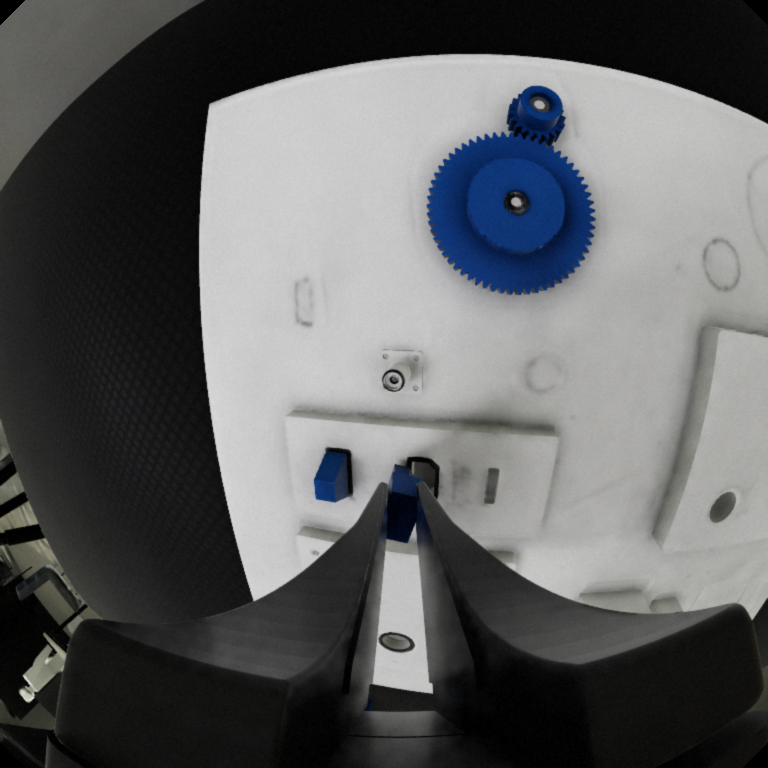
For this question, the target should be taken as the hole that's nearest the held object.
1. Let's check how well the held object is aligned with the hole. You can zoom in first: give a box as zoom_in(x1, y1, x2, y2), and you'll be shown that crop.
zoom_in(350, 420, 470, 540)
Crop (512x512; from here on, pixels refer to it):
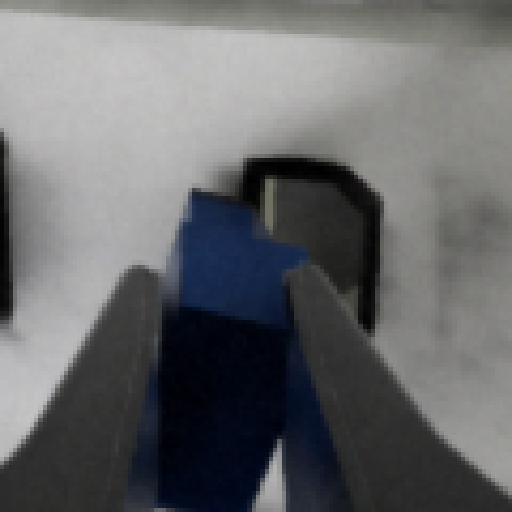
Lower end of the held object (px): (211,275)
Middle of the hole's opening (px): (310,264)
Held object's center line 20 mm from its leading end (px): (213,389)
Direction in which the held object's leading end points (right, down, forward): [0.03, -0.24, 0.97]
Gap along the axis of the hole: 0.0036 m
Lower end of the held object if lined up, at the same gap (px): (305,283)
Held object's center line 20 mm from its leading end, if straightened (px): (166,388)
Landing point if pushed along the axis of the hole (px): (218,257)
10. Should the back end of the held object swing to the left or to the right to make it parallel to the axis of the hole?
Left
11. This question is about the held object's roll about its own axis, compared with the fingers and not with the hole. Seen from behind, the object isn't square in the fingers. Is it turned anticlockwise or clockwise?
clockwise
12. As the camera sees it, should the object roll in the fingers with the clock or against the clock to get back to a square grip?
against the clock
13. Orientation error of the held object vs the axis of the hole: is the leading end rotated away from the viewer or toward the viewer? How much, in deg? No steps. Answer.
Away, 3 degrees
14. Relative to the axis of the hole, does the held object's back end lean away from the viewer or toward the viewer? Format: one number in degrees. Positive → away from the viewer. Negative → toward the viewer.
-3
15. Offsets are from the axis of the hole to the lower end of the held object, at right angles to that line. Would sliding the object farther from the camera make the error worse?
Yes
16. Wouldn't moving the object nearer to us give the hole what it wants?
Yes
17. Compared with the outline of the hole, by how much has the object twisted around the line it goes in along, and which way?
Clockwise, 15°.
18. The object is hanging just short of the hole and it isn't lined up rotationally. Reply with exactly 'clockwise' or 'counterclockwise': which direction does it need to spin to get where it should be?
counterclockwise
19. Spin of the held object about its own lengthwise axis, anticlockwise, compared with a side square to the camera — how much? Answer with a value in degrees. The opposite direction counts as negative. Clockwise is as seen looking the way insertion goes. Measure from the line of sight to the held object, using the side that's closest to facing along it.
-17
